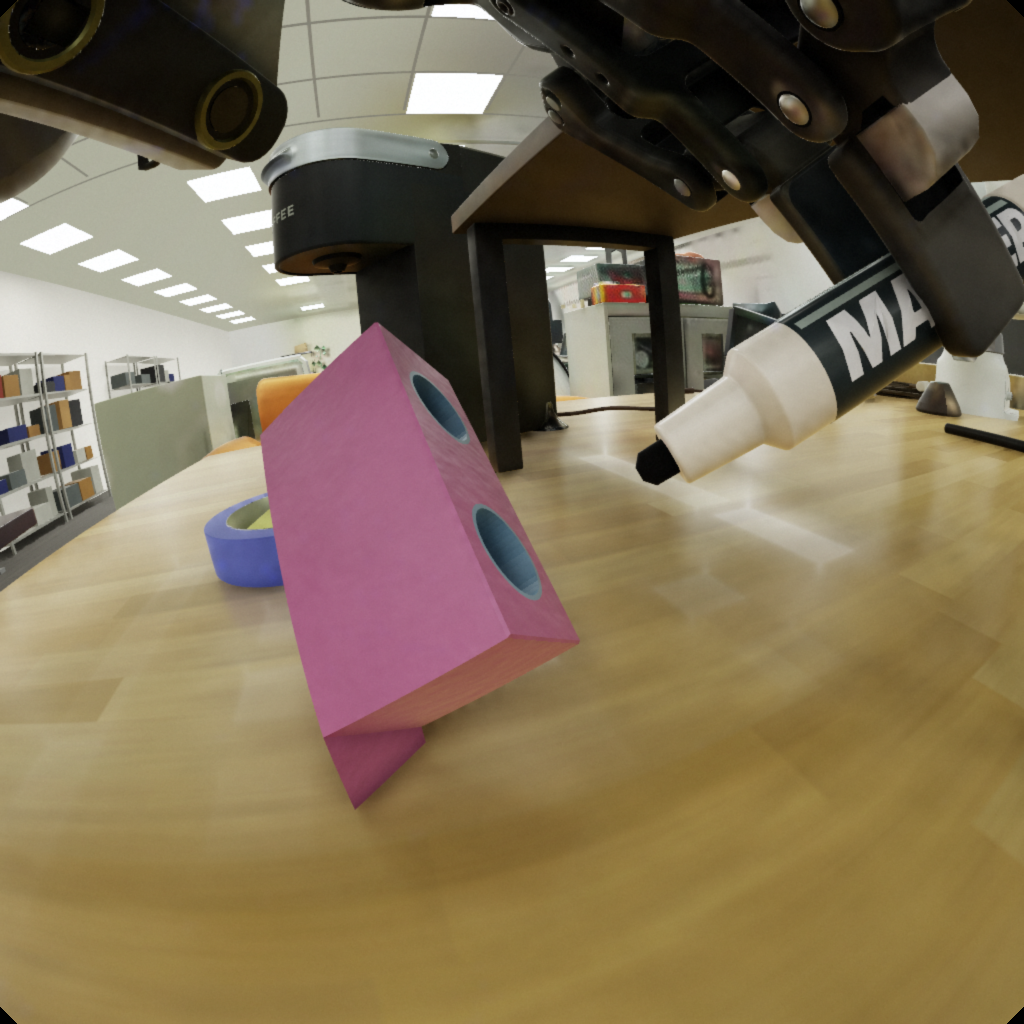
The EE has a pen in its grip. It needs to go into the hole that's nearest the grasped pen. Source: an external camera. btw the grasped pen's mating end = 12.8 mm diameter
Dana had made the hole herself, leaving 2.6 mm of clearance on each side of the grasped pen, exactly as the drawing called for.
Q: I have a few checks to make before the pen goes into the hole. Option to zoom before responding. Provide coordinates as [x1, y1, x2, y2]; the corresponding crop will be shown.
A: [450, 170, 990, 710]
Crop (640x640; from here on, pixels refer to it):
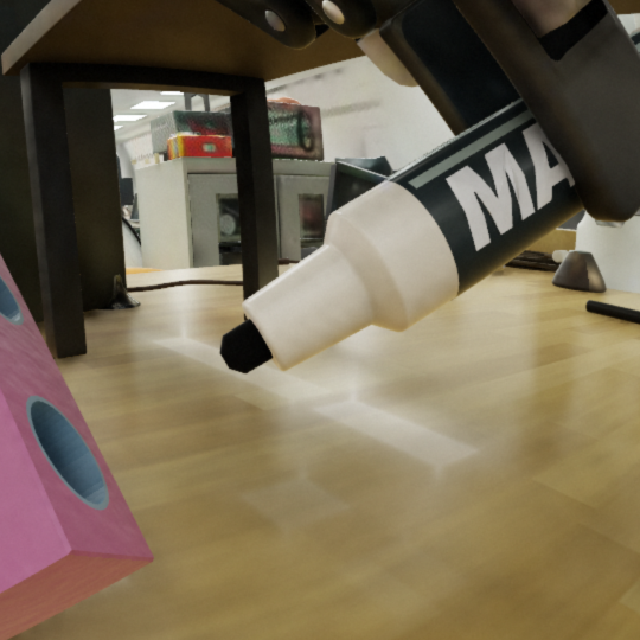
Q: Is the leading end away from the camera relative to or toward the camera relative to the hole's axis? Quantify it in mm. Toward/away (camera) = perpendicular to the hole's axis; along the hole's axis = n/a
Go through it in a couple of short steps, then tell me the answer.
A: Leading end at (224, 360), hole at (69, 451)
Gap along the axis ≈ 26.2 mm
Pushed straight in, it lands at (64, 467)
Its miss has a component of 13.1 px toward the camera
Scale that way ≈ 2.21 px/mm
Offset = 13.1 / 2.21 = 5.9 mm
=> Toward, 5.9 mm
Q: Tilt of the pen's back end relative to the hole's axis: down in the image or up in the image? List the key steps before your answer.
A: Leading end at (224, 360)
50 mm back along its center line: (510, 181)
If it were straight, that would be at (500, 165)
The difference has a component of 18.9 px down in the image
At about 7.19 px/mm, that's 18.9 / 7.19 = 2.6 mm
Its back end leans asin(2.6 / 50) = 3° that way, so its leading end points up in the image
=> Down
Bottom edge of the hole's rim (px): (103, 502)
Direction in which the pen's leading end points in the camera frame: [-0.82, 0.51, 0.26]
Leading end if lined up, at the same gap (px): (218, 351)
